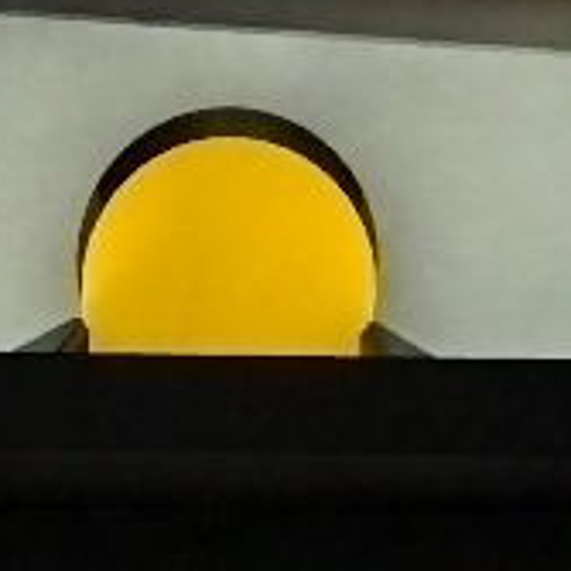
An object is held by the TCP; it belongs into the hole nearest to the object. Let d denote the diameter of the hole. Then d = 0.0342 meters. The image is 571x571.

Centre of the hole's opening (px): (227, 258)
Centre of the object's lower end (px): (229, 279)
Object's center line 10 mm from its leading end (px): (226, 327)

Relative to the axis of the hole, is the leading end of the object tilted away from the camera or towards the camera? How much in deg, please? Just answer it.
Towards, 1°

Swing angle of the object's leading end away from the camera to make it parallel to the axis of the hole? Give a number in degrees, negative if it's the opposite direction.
+1

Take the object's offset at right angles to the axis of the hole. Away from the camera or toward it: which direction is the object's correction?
Toward the camera.

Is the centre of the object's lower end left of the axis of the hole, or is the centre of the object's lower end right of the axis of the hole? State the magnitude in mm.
Right, 0.3 mm
